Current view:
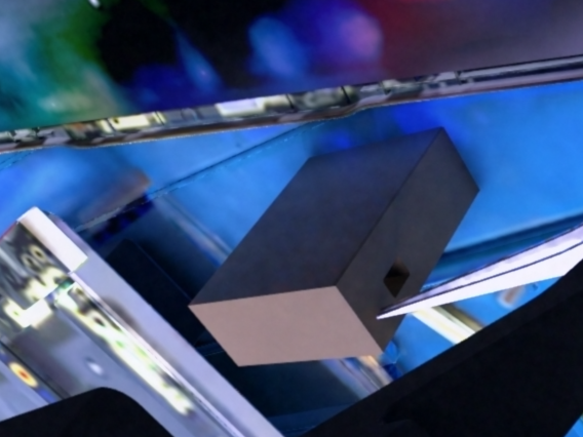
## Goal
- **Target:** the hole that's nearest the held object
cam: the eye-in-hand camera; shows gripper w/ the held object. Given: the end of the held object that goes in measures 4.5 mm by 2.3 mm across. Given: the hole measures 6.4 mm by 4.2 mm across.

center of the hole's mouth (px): (396, 277)

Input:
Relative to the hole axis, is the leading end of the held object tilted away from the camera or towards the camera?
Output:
away

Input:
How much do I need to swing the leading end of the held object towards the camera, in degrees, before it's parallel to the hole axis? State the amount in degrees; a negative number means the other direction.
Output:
+3
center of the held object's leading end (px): (380, 313)
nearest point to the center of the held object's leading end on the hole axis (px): (398, 276)
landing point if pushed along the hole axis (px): (378, 313)
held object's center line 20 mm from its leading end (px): (473, 282)

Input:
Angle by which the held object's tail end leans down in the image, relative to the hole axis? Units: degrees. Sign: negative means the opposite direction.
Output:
-9

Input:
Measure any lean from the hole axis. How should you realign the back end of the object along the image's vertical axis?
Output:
Tilt it down
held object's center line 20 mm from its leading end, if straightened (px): (480, 302)

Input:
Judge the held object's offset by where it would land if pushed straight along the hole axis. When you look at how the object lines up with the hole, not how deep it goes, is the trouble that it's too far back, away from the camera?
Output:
No

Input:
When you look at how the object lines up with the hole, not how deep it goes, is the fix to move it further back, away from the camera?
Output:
Yes

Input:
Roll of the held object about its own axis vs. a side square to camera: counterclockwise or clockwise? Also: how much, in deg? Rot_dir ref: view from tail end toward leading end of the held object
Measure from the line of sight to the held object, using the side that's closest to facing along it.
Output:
30° counterclockwise

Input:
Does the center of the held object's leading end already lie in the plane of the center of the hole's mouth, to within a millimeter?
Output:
yes
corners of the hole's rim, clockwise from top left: (398, 255), (410, 273), (394, 299), (382, 280)
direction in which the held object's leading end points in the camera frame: [-0.78, 0.26, 0.57]

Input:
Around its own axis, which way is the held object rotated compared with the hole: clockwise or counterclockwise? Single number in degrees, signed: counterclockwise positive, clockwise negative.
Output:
-2
